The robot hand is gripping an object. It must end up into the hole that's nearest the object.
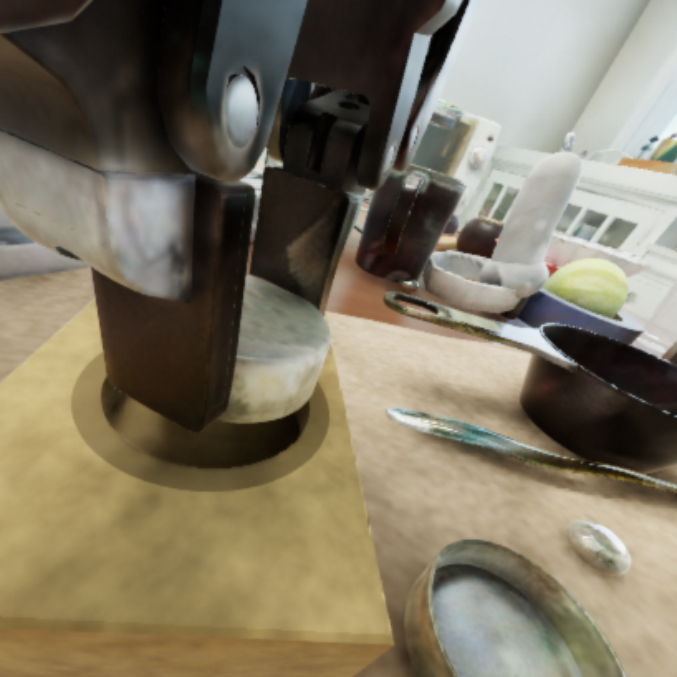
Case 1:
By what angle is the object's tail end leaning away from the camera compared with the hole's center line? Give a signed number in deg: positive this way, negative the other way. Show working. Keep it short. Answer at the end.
If it were straight, the object would be seen about 56° from end-on
It's seen about 56° from end-on
Its tail end leans 56 - 56 = 0°
Answer: 0

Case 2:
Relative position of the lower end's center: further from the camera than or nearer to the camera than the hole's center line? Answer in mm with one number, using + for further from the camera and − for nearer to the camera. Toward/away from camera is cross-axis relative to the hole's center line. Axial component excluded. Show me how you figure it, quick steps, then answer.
Lower end at (232, 366), hole at (214, 389)
Gap along the axis ≈ 3.1 mm
Pushed straight in, it lands at (231, 376)
Its miss has a component of 14.2 px further from the camera
Scale that way ≈ 2.52 px/mm
Offset = 14.2 / 2.52 = 5.6 mm
Answer: +5.6

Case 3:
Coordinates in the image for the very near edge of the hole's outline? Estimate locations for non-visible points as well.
(202, 468)

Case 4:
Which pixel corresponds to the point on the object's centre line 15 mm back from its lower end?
(242, 309)

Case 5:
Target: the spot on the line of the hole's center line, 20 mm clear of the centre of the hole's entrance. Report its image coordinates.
(223, 309)

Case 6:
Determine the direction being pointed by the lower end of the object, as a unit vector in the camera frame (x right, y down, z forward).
[-0.26, 0.76, 0.60]

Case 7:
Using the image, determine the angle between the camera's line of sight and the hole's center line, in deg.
52°

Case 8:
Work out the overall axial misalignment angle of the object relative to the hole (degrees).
1°
